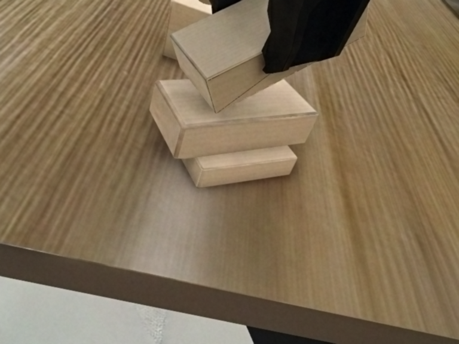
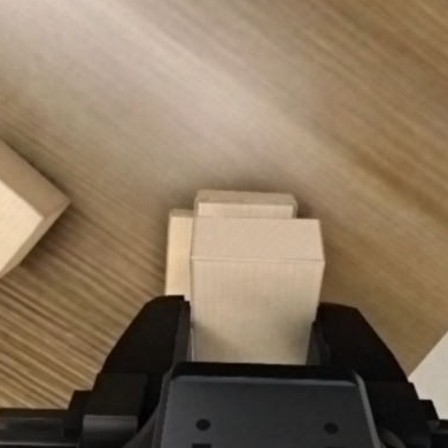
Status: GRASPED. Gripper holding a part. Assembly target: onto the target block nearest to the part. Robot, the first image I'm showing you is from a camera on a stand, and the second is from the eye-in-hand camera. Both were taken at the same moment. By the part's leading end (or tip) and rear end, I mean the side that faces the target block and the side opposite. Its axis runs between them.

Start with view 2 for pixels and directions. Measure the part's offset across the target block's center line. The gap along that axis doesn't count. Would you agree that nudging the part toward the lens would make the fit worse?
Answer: Yes
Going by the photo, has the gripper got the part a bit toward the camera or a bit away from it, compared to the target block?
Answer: A bit toward the camera, 5.2 mm.
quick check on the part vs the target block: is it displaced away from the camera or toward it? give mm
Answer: toward the camera, 5.2 mm
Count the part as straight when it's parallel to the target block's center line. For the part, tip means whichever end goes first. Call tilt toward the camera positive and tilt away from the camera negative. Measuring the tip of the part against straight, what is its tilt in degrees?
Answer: +28°
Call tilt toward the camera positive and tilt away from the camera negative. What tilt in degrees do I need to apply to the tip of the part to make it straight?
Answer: -28°
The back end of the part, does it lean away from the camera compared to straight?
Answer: Yes
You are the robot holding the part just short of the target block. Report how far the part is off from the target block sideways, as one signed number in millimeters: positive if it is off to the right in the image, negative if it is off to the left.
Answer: +2.7 mm
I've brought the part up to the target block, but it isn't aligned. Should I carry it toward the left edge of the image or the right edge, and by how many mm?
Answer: The left edge, 2.7 mm
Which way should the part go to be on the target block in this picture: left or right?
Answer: left
